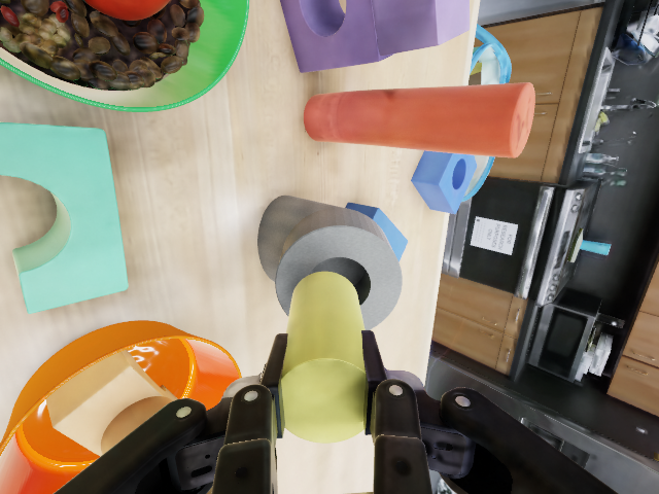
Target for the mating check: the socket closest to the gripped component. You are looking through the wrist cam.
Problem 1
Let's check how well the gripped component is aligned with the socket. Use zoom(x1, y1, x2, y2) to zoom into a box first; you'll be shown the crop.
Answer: zoom(190, 170, 470, 450)
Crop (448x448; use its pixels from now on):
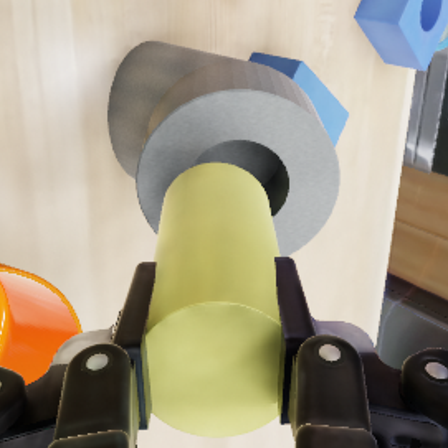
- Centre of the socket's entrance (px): (238, 186)
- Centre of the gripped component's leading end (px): (216, 210)
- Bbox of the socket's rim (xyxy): [187, 140, 289, 229]
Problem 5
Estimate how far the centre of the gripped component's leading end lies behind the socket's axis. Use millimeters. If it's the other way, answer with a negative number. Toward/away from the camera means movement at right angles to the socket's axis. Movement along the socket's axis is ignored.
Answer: 0.5
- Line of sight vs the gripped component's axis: 29°
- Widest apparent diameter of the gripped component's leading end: 106 px
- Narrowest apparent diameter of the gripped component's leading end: 94 px
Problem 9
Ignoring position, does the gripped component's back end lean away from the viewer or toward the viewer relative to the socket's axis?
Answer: Toward
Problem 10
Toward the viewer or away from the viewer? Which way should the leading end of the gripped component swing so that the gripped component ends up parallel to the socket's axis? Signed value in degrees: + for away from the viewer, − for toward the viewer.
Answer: -3
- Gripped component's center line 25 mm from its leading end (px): (216, 250)
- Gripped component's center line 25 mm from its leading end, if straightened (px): (216, 253)
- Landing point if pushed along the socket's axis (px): (216, 188)
